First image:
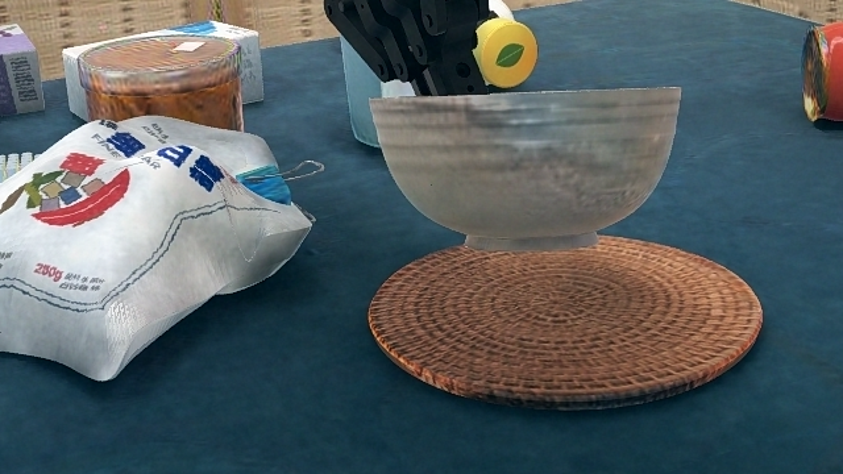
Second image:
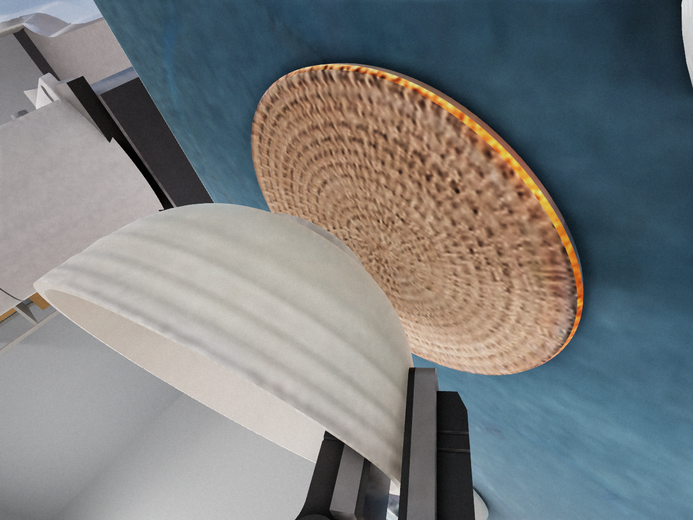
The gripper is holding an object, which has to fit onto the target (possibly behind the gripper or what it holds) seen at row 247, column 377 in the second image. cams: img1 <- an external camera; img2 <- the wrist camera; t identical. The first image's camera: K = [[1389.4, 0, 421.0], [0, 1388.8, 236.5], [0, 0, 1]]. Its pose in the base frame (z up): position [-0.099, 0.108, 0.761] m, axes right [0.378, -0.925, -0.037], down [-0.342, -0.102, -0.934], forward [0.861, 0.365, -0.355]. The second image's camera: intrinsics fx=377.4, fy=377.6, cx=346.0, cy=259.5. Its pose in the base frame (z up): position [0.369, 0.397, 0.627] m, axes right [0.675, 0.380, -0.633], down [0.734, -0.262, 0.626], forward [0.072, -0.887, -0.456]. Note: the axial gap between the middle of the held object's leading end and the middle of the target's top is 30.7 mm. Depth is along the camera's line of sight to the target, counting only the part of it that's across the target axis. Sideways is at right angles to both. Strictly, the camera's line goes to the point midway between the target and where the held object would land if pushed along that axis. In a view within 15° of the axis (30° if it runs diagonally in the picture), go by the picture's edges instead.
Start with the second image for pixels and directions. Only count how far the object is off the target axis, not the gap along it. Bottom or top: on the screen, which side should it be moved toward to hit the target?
bottom

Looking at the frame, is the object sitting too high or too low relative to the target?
Too high

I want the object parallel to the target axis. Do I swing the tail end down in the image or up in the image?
Up

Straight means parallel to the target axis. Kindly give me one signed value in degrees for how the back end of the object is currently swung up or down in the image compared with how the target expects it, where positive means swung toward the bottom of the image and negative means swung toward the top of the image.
+14°

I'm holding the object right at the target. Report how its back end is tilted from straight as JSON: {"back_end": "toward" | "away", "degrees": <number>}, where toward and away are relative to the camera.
{"back_end": "toward", "degrees": 5}

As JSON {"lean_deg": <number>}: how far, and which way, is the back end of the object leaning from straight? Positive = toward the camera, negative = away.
{"lean_deg": 5}
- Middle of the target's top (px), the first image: (559, 303)
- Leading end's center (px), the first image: (531, 244)
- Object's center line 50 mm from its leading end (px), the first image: (528, 112)
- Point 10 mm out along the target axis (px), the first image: (559, 280)
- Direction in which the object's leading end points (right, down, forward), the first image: [0.04, 0.99, 0.10]
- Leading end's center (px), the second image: (308, 260)
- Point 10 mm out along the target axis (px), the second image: (363, 261)
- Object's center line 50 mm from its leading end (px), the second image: (234, 379)
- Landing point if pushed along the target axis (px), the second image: (357, 214)
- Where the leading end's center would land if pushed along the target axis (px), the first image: (532, 317)

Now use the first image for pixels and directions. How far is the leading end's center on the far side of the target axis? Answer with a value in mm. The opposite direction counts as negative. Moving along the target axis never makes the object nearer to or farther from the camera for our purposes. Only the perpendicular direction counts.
-14

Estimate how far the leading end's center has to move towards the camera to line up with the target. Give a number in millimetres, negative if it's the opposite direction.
-14
